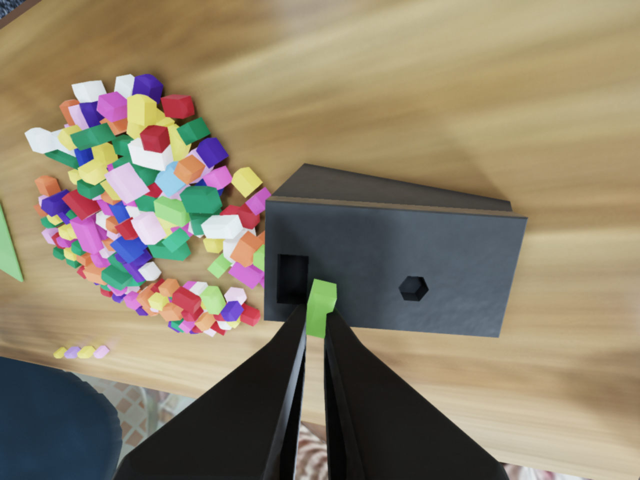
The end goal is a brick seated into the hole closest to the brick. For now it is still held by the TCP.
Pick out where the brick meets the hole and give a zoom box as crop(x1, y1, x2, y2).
crop(260, 200, 400, 340)
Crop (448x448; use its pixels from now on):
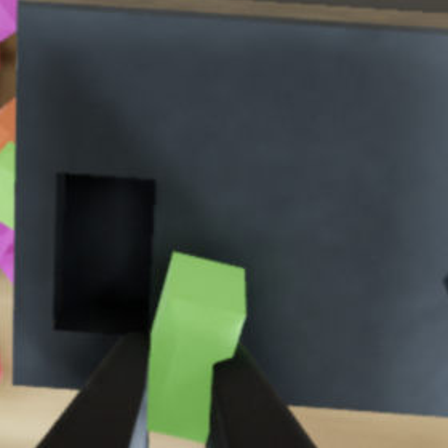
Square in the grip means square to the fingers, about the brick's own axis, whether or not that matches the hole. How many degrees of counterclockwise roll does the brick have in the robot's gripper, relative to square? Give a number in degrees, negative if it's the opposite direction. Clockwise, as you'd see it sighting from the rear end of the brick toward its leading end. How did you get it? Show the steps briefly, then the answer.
Across its leading end, its midline runs from (156, 314) to (225, 330)
Square in the fingers, that would run from (155, 320) to (226, 324)
So it's rolled about 12° clockwise
So: -12
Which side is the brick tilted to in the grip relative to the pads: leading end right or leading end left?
right
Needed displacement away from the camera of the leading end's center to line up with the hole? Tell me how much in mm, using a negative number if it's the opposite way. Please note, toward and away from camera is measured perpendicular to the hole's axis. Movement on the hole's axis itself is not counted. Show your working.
Leading end at (190, 322), hole at (102, 256)
Gap along the axis ≈ 2.8 mm
Pushed straight in, it lands at (191, 311)
Its miss has a component of 37.1 px away from the camera
Scale that way ≈ 8.13 px/mm
Offset = 37.1 / 8.13 = 4.6 mm
So: -4.6
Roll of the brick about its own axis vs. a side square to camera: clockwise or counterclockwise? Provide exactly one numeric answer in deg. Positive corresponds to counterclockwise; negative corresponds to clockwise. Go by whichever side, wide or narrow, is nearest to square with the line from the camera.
-11
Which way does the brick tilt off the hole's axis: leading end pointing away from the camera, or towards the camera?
towards
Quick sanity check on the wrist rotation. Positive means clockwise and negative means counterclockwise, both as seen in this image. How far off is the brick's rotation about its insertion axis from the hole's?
11°
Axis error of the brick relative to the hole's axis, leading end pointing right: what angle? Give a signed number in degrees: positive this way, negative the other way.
-1
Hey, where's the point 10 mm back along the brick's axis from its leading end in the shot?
(187, 374)
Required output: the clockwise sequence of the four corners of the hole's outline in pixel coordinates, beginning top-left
(56, 172), (155, 179), (147, 336), (52, 329)
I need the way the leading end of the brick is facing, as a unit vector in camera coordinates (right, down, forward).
[0.04, -0.36, 0.93]
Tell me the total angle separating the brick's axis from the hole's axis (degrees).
5 deg
